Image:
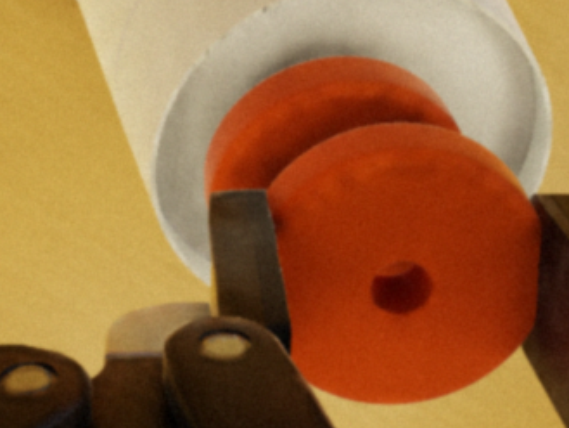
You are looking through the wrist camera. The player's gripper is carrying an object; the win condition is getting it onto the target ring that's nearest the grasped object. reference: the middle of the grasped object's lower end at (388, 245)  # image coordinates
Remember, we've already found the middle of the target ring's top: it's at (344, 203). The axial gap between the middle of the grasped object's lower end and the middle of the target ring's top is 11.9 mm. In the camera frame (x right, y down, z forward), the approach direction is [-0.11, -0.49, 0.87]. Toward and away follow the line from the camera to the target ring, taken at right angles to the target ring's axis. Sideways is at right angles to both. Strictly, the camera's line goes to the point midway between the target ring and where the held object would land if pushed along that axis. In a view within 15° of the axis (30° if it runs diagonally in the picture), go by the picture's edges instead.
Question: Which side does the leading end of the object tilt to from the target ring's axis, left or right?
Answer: Right

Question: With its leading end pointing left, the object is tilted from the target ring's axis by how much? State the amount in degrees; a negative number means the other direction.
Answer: -3

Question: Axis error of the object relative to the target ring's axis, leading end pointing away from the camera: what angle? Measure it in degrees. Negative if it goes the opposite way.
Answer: +7

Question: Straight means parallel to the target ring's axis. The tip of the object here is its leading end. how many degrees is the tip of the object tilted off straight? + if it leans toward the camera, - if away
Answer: -7°

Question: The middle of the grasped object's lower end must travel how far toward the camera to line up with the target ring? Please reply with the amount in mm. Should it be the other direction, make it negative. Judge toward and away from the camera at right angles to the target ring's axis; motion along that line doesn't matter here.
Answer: -0.5

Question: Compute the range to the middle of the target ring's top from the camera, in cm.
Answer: 18.5 cm

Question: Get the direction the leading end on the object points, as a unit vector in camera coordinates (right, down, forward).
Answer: [-0.01, -0.40, 0.92]

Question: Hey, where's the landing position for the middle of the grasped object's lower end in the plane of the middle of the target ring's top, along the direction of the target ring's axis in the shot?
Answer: (365, 192)

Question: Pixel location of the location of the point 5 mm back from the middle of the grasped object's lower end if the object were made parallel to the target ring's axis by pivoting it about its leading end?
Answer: (398, 270)
